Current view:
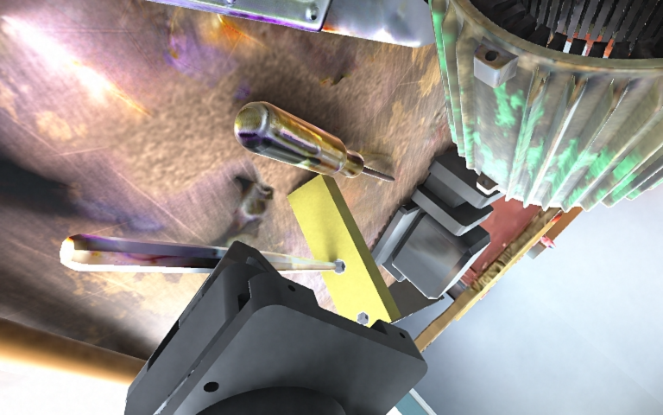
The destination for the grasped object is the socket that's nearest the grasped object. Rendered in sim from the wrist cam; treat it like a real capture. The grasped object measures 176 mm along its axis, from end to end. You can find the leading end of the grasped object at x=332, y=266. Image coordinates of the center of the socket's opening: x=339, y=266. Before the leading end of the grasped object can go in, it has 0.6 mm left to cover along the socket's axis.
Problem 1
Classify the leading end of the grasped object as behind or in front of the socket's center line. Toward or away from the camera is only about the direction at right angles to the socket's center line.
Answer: behind

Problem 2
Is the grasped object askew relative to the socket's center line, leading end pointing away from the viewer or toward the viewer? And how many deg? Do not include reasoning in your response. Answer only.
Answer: toward, 6.0°
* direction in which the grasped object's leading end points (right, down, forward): [0.53, 0.16, 0.84]
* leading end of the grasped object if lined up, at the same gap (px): x=338, y=266
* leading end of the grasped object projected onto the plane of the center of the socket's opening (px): x=333, y=266
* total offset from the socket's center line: 4.6 mm
